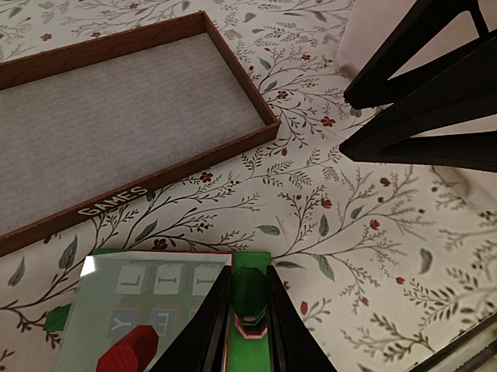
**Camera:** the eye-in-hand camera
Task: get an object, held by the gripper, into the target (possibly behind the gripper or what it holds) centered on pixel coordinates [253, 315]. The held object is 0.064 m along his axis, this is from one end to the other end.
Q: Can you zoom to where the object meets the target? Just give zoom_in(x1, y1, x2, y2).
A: zoom_in(190, 192, 370, 372)
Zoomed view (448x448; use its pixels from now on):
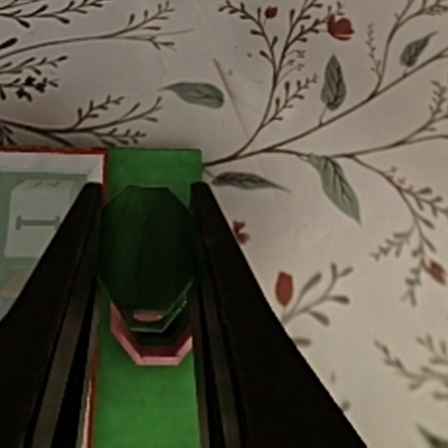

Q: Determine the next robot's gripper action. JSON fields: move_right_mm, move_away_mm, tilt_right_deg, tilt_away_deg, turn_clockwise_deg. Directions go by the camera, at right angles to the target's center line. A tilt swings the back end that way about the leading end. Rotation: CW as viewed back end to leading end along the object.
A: {"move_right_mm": 2.2, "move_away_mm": 11.4, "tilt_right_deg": -1, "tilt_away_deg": 25, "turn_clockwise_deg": 0}

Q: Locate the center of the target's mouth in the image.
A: (157, 307)

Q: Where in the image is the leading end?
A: (148, 286)

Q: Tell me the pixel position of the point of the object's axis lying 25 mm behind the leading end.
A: (147, 273)

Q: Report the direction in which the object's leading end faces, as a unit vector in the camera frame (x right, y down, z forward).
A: [0.02, 0.69, 0.73]

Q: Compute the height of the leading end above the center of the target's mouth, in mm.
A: 14.1

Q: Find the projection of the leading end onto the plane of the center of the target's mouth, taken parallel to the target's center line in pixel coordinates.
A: (146, 270)
